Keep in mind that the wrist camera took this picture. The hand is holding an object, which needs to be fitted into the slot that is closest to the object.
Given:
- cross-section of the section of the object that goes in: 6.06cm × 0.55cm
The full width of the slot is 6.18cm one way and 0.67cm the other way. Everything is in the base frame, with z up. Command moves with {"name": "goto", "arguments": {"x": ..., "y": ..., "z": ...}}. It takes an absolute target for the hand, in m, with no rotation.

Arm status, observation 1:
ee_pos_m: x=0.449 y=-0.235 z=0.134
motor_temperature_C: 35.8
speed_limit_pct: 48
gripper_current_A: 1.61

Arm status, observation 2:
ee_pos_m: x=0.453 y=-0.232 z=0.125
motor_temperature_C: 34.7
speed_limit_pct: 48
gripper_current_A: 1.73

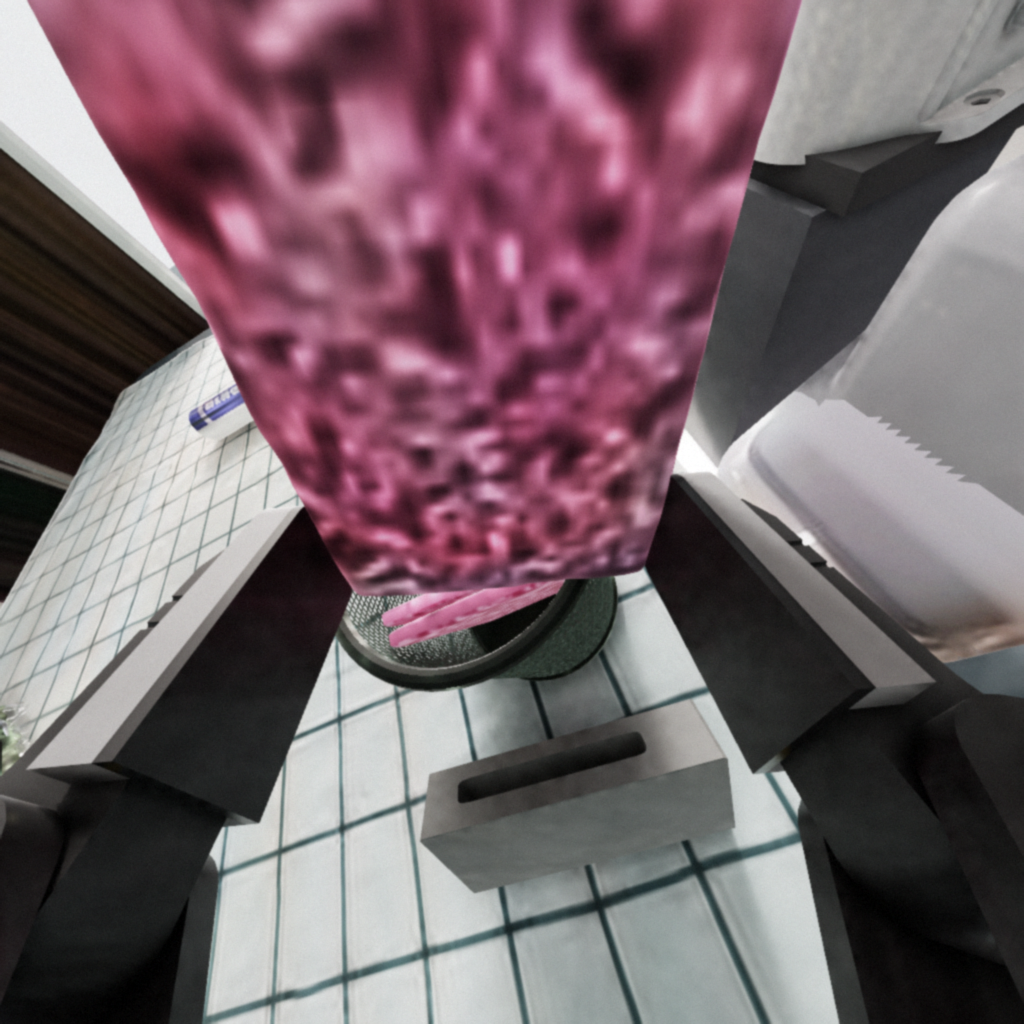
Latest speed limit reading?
48%

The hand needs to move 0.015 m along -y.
{"name": "goto", "arguments": {"x": 0.453, "y": -0.247, "z": 0.125}}
